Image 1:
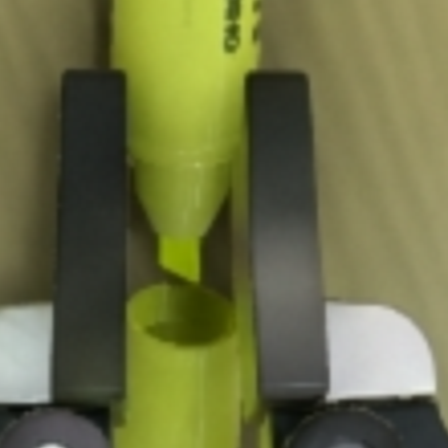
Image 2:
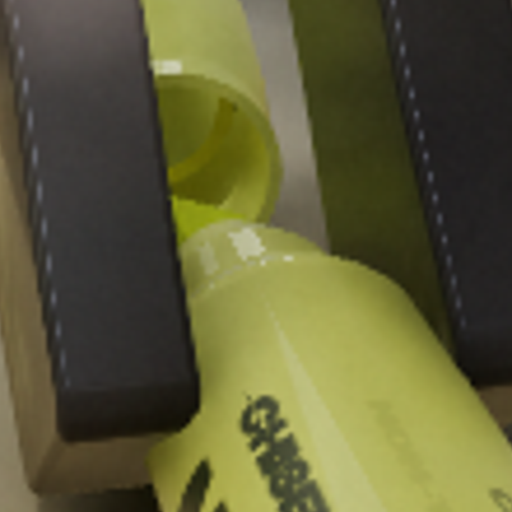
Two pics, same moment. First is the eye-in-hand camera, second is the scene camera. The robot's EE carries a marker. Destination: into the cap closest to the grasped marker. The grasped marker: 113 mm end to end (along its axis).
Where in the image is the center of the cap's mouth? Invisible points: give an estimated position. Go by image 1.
(182, 314)
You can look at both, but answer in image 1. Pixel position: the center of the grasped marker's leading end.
(186, 277)
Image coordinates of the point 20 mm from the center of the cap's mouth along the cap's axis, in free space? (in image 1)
(195, 182)
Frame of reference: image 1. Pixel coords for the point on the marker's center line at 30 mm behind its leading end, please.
(193, 59)
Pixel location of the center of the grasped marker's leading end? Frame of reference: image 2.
(183, 216)
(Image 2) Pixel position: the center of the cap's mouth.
(171, 178)
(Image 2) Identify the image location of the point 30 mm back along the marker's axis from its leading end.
(310, 475)
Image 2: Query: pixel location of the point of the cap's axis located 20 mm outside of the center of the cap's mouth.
(222, 322)
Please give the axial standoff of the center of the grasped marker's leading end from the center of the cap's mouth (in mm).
6.0 mm
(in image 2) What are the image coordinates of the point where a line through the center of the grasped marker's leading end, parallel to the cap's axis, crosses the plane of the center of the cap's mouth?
(170, 177)
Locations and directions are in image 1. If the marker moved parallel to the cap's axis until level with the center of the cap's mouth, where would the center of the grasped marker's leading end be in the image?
(183, 315)
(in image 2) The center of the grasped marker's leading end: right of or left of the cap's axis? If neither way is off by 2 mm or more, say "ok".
ok
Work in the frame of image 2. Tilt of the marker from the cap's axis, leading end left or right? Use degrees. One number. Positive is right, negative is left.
-3
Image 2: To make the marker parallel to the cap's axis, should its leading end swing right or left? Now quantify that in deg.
Right, 3°
